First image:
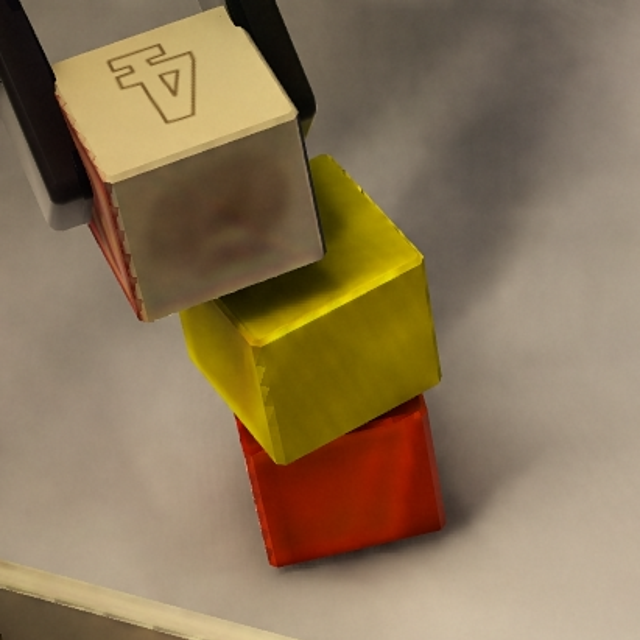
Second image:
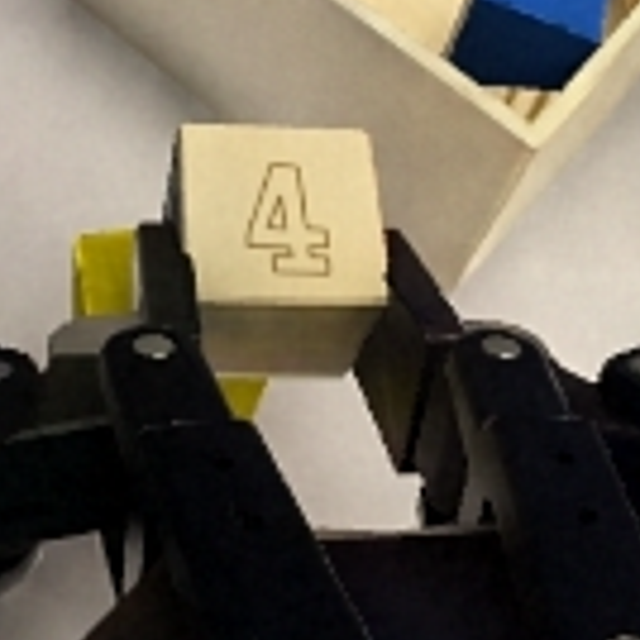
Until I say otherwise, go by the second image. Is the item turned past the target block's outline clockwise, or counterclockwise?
clockwise
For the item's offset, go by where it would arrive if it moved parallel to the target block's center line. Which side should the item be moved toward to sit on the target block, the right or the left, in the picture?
left
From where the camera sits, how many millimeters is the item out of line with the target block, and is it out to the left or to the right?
13 mm, to the right
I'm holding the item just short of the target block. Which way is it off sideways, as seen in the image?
Right.
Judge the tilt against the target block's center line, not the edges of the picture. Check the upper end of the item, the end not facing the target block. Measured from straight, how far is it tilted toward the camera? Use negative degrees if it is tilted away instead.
2°
